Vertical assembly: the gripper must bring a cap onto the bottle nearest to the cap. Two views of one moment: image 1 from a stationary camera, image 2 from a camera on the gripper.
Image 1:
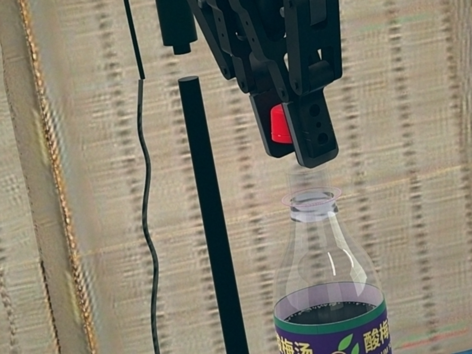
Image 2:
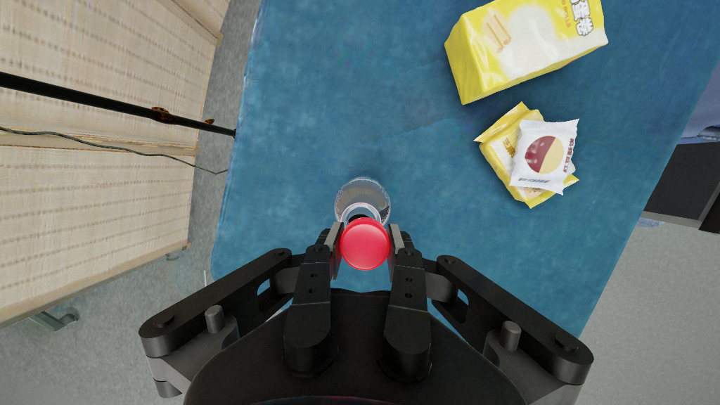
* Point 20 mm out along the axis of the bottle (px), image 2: (359, 236)
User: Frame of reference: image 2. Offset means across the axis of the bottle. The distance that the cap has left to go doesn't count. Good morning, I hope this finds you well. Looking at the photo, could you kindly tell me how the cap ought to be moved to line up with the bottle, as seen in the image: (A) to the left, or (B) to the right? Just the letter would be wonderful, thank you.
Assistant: A
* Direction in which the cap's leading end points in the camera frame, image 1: [0.07, 0.97, 0.22]
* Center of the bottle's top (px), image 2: (360, 228)
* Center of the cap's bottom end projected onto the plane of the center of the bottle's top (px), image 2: (365, 232)
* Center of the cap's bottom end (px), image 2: (364, 240)
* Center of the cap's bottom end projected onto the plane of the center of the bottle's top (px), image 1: (305, 169)
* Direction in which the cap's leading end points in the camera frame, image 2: [0.03, -0.06, 1.00]
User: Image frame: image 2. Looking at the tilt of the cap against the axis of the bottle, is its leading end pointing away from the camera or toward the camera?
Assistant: Away
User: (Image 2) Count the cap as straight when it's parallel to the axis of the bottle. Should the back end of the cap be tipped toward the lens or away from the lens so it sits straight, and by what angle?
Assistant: Away from the lens, 6°
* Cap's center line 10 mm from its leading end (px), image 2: (364, 243)
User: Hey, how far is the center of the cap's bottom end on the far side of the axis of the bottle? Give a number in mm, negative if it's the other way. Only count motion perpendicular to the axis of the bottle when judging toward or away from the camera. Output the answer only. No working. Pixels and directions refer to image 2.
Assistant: 3
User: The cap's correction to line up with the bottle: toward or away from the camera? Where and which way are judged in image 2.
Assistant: Toward
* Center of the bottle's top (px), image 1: (306, 167)
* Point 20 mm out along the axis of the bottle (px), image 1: (301, 131)
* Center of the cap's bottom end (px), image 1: (300, 137)
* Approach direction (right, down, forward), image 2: [0.03, -0.17, 0.99]
